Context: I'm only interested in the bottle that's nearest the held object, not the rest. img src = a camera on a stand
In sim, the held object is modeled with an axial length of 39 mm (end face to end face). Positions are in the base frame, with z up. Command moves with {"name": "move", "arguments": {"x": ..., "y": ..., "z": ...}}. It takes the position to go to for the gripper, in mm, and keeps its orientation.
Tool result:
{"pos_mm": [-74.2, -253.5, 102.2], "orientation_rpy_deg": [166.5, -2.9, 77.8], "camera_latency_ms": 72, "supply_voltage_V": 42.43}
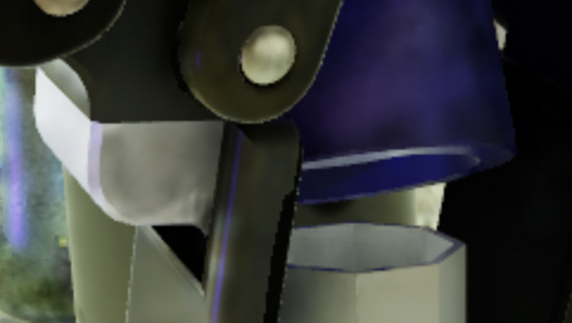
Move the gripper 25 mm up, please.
{"name": "move", "arguments": {"x": -74.2, "y": -253.5, "z": 127.2}}

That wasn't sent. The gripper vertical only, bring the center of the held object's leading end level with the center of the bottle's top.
{"name": "move", "arguments": {"x": -74.2, "y": -253.5, "z": 94.9}}
